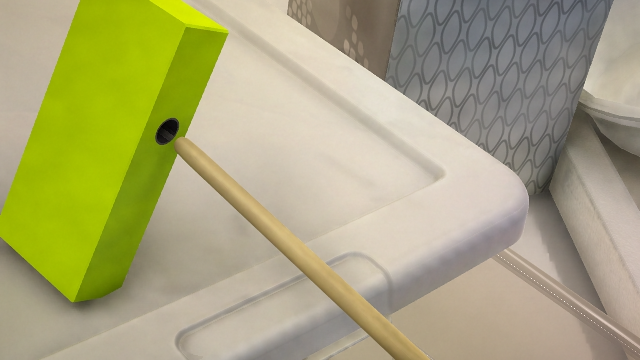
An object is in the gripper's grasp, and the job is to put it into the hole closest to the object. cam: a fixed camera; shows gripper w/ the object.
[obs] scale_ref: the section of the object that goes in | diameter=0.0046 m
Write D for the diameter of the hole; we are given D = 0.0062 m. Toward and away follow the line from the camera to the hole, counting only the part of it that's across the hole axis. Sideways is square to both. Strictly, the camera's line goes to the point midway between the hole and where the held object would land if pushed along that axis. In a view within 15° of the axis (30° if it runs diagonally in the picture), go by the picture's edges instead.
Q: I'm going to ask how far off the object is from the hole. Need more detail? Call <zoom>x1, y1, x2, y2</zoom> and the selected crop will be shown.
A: <zoom>120, 90, 260, 230</zoom>
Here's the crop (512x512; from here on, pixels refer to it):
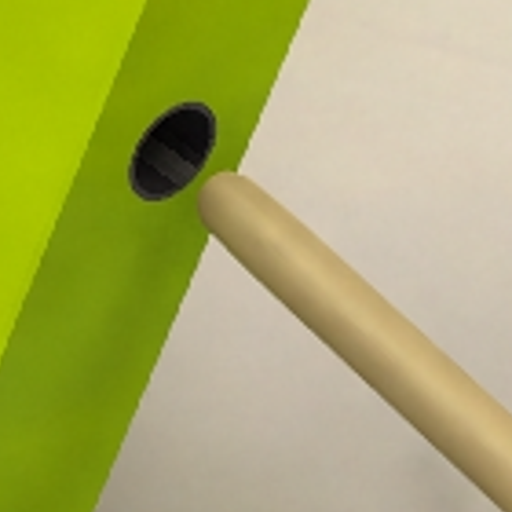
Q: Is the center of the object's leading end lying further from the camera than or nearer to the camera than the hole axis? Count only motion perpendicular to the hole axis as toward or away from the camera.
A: further
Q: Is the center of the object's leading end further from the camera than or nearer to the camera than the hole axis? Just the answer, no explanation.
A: further
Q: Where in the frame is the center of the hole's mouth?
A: (173, 151)
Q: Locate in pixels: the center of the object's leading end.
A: (216, 191)
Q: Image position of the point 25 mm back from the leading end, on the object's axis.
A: (471, 429)
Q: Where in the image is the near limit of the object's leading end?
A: (200, 180)
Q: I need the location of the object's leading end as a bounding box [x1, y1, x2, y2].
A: [189, 164, 242, 219]
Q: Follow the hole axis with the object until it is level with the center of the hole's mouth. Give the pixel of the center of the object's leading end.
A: (186, 170)
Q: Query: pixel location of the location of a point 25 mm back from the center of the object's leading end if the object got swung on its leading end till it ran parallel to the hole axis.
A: (491, 394)
